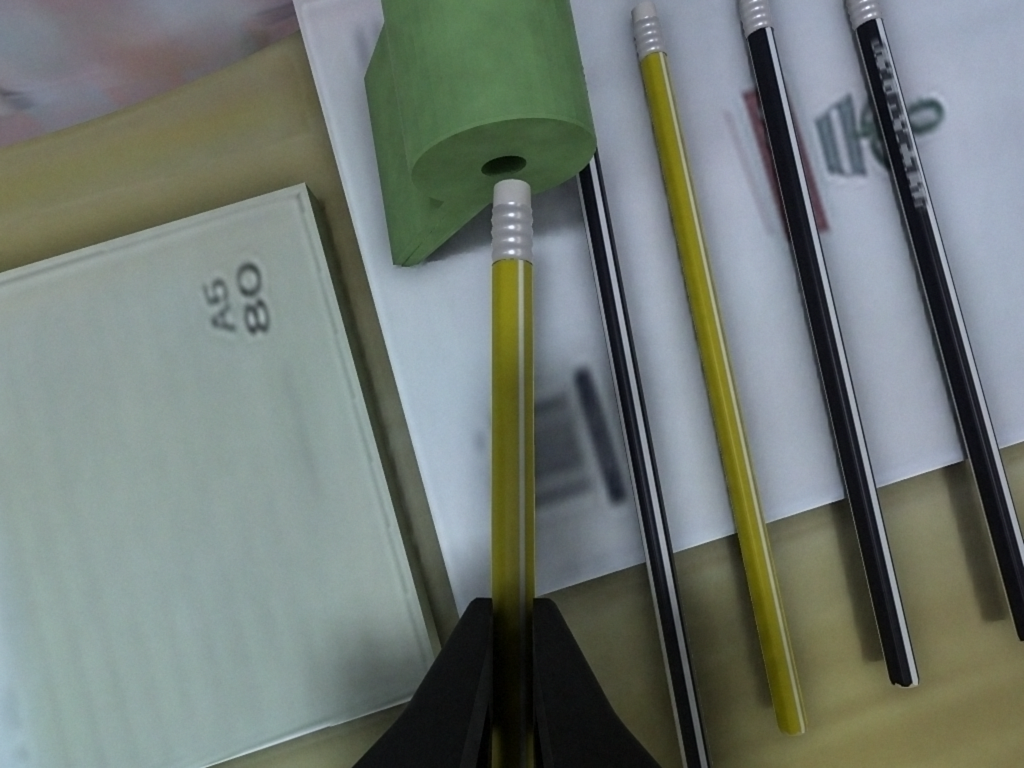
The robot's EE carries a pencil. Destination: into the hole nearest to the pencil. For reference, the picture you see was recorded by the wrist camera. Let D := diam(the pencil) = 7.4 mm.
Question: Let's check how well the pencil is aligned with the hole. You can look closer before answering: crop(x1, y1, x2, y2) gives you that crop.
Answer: crop(350, 70, 640, 360)
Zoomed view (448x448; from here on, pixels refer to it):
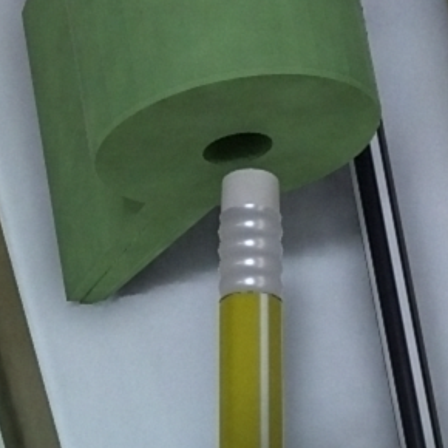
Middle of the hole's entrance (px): (237, 149)
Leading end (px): (250, 177)
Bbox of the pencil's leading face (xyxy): [221, 163, 278, 190]
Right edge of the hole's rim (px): (273, 142)
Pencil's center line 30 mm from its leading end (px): (251, 429)
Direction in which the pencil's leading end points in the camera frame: [0.00, -0.99, 0.17]
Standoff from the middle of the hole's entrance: 5.5 mm
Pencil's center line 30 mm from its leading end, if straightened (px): (295, 428)
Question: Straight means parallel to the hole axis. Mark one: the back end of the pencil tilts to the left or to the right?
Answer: left
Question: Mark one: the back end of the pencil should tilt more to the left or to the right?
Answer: right
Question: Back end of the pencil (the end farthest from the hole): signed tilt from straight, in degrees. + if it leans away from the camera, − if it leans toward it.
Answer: -4°
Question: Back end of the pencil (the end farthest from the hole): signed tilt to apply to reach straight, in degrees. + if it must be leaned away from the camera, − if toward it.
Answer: 4°
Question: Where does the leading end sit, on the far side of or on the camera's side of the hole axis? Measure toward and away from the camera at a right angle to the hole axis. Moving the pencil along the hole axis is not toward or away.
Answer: Camera's side
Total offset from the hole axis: 4.3 mm
